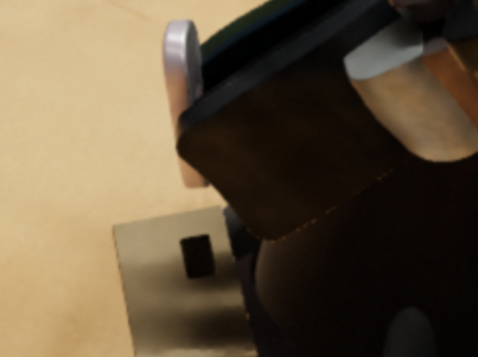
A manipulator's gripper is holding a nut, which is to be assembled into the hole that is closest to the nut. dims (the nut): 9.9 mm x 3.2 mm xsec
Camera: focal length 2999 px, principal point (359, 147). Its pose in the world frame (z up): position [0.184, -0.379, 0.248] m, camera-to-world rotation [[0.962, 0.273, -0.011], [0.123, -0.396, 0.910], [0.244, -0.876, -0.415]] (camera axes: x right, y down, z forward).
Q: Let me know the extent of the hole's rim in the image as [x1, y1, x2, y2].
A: [179, 233, 218, 279]

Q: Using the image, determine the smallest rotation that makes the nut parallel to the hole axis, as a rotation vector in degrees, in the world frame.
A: [0, 0, 0]

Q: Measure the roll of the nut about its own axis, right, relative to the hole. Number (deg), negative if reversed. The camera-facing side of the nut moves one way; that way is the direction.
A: -16.2

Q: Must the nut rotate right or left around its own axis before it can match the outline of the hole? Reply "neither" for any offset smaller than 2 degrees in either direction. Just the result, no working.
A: right

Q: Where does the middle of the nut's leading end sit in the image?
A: (201, 180)

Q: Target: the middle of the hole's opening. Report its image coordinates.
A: (198, 256)

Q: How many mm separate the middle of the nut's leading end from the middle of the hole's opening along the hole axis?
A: 16.4 mm

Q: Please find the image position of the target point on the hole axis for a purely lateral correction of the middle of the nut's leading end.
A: (181, 157)

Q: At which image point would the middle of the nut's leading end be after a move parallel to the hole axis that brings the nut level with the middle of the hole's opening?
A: (218, 280)

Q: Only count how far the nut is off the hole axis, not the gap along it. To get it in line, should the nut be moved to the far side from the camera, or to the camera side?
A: To the far side from the camera, 7.0 mm.

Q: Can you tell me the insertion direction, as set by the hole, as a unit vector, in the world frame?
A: [0.34, 0.14, -0.93]

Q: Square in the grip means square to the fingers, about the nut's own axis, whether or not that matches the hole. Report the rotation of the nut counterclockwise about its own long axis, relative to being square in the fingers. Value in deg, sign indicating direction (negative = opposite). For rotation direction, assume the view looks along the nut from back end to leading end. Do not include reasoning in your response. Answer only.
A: -10.2

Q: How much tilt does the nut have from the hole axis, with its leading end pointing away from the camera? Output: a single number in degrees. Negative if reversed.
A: 0.0

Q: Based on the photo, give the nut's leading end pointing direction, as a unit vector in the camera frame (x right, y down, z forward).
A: [0.11, 0.85, 0.51]

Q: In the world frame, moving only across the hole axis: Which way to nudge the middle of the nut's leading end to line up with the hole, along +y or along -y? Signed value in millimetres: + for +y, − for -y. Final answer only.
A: 6.2
